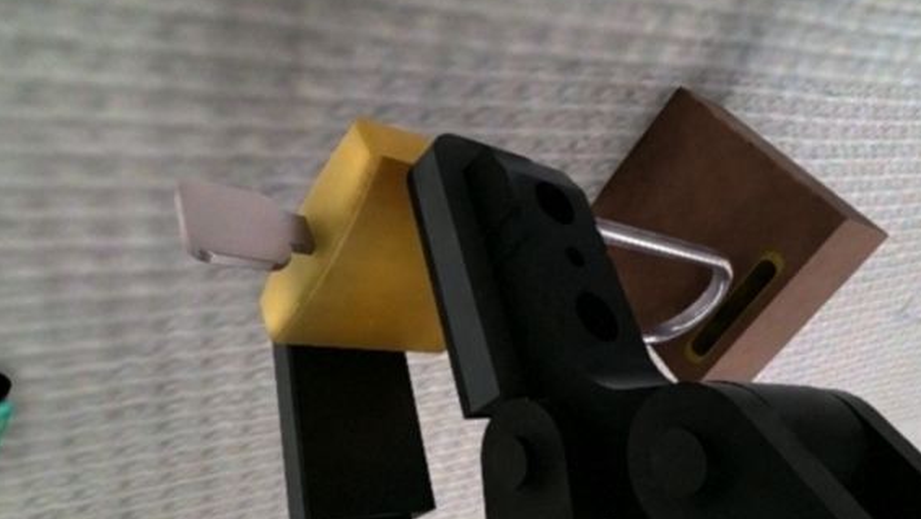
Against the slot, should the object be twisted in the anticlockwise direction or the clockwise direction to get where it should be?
anticlockwise
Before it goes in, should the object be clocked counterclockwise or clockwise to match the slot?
counterclockwise
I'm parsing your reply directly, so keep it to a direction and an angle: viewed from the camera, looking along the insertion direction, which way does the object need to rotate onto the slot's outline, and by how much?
counterclockwise 3°
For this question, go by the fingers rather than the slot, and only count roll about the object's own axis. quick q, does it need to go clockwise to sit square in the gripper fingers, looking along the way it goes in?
yes
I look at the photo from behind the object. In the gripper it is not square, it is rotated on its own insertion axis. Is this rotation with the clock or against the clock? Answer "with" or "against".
against
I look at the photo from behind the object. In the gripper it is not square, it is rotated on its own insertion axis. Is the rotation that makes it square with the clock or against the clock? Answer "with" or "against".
with
